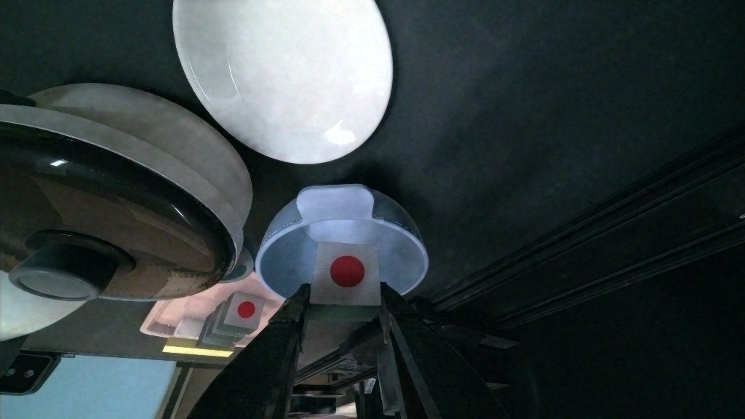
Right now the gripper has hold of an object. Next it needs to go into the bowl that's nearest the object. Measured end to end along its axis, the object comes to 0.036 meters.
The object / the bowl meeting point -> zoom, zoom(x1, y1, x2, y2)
zoom(110, 0, 500, 390)
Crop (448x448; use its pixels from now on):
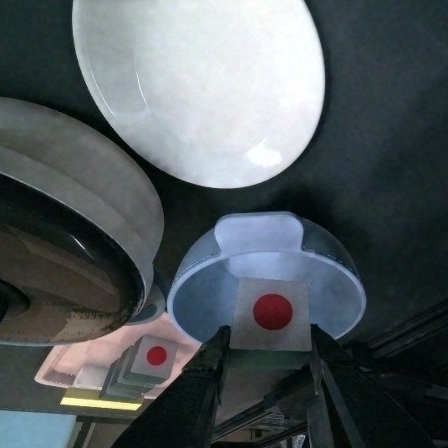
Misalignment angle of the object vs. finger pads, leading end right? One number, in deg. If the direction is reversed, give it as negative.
1
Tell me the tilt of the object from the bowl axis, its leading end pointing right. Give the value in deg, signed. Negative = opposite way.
2
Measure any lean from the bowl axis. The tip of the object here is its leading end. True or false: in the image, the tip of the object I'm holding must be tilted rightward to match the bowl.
False
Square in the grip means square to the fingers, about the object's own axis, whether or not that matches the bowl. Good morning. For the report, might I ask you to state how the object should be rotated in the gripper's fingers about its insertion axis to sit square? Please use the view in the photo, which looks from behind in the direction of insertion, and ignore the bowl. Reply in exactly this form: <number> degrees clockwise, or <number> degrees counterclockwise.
5 degrees counterclockwise
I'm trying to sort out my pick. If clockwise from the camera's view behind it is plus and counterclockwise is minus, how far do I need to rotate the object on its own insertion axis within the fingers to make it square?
-5°
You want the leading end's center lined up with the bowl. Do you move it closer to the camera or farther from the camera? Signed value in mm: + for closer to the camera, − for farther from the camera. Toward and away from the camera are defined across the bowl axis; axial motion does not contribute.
-28
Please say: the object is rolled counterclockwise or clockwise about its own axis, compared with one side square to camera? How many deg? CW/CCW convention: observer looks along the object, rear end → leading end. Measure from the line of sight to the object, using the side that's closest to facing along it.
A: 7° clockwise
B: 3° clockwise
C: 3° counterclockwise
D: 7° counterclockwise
A
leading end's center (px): (271, 291)
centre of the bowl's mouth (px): (271, 316)
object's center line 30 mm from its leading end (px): (270, 346)
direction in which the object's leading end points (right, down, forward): [-0.06, -0.72, 0.70]
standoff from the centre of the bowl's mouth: 1 mm
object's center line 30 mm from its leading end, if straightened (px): (271, 345)
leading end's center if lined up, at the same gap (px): (271, 318)
